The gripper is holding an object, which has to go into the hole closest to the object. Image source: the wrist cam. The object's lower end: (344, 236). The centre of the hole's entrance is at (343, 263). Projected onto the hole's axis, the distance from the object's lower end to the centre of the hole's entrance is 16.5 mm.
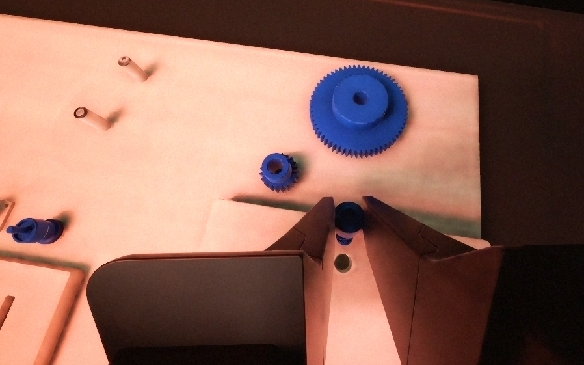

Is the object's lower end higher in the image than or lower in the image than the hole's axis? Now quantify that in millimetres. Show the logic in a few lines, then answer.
Leading end at (344, 236), hole at (343, 263)
Gap along the axis ≈ 16.5 mm
Pushed straight in, it lands at (342, 237)
Its miss has a component of 25.7 px toward the top of the picture
Scale that way ≈ 2.04 px/mm
Offset = 25.7 / 2.04 = 12.6 mm
Answer: 12.6 mm higher
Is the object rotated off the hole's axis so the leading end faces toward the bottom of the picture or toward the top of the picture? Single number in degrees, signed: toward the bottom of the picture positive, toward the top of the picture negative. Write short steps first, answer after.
Leading end at (344, 236)
20 mm back along its center line: (347, 223)
If it were straight, that would be at (347, 235)
The difference has a component of 12.2 px toward the top of the picture
At about 2.58 px/mm, that's 12.2 / 2.58 = 4.7 mm
Its back end leans asin(4.7 / 20) = 14° that way, so its leading end points toward the bottom of the picture
Answer: 14
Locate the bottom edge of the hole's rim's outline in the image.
(343, 272)
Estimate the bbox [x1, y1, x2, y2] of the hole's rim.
[334, 254, 351, 272]
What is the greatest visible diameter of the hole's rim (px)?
19
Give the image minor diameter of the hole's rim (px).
17
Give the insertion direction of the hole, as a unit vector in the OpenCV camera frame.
[0.00, 0.30, 0.95]
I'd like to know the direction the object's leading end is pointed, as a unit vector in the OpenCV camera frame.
[-0.01, 0.52, 0.85]
